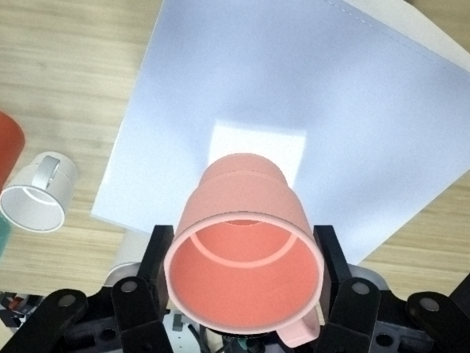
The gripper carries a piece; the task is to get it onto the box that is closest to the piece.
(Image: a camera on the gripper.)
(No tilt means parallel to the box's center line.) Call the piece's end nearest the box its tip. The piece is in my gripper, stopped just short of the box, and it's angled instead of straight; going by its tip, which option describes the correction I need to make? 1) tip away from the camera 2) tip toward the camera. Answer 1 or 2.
2
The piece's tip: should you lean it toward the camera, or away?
toward
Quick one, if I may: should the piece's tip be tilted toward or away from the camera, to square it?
Toward
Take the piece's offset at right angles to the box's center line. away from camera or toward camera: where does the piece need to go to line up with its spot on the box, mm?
toward camera, 7 mm
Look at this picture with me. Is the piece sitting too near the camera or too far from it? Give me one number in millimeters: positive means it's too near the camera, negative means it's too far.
-7 mm
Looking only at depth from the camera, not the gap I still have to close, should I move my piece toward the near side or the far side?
Toward the near side.
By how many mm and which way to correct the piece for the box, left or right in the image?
20 mm right
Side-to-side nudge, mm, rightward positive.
20 mm
